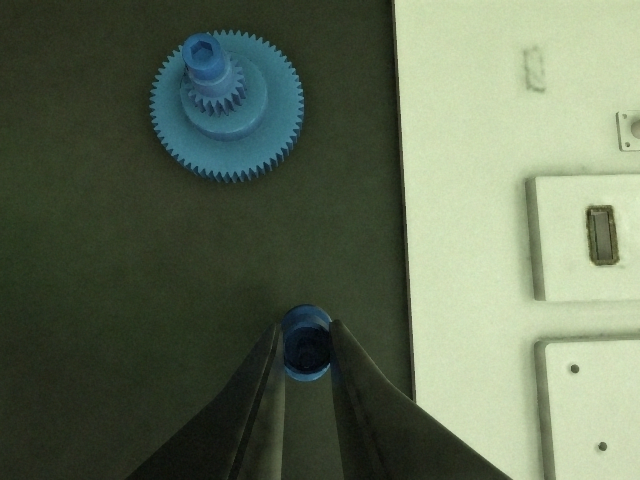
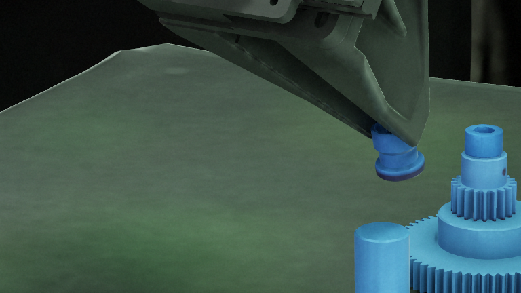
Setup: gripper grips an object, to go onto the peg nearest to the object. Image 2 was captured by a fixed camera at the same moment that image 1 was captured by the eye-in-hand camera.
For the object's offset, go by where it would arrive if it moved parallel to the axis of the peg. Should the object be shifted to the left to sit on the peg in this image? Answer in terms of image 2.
Yes
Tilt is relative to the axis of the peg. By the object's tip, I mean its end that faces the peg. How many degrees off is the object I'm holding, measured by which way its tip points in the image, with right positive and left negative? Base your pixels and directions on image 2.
8°
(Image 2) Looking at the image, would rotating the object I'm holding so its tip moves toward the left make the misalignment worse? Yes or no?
No
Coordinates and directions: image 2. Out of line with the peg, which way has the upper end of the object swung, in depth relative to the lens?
Toward the lens
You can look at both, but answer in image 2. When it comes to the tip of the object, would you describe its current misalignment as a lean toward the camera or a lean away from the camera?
Away
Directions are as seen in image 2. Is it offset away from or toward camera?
Away
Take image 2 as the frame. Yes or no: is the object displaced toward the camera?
No
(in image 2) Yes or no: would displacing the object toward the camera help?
Yes
